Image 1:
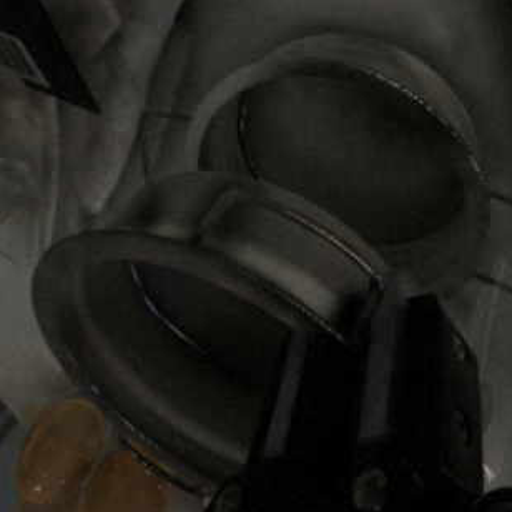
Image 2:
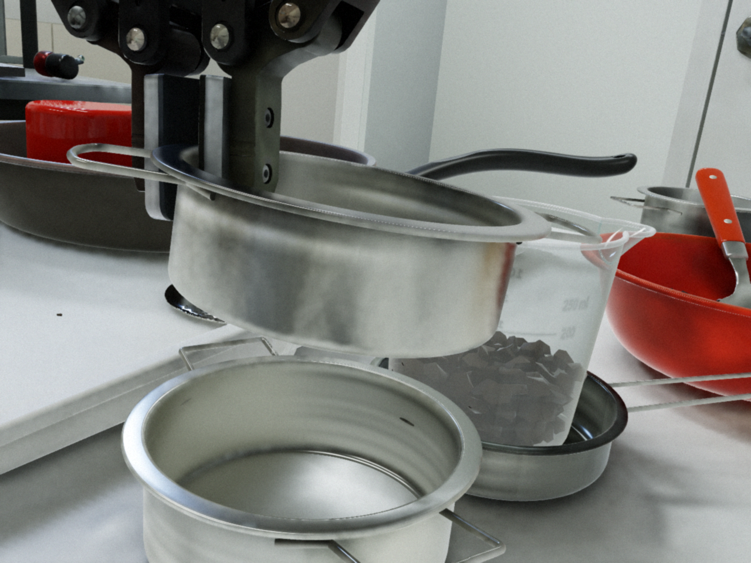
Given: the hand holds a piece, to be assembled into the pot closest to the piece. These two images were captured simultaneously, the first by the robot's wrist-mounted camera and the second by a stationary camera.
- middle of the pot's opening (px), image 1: (322, 202)
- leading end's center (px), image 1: (260, 293)
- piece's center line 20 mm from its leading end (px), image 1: (226, 359)
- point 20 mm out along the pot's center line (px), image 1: (301, 244)
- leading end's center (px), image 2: (335, 295)
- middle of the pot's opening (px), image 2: (307, 422)
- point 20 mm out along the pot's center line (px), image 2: (312, 357)
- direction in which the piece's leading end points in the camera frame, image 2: [-0.19, 0.95, 0.26]
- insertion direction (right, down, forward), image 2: [-0.09, 0.95, 0.28]
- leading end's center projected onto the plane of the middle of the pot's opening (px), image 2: (324, 429)
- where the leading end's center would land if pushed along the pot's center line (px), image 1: (306, 204)
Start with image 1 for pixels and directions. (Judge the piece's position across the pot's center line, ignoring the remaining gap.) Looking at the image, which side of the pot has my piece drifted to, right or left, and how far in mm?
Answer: Left, 3.9 mm
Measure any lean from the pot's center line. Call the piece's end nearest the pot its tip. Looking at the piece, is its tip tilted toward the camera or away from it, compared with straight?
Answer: toward
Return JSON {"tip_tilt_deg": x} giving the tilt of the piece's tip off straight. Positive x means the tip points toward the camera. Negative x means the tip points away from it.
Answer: {"tip_tilt_deg": 5.5}
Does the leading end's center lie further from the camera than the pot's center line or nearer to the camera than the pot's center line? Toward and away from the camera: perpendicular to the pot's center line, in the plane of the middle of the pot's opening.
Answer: further
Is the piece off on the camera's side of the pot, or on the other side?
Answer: the other side
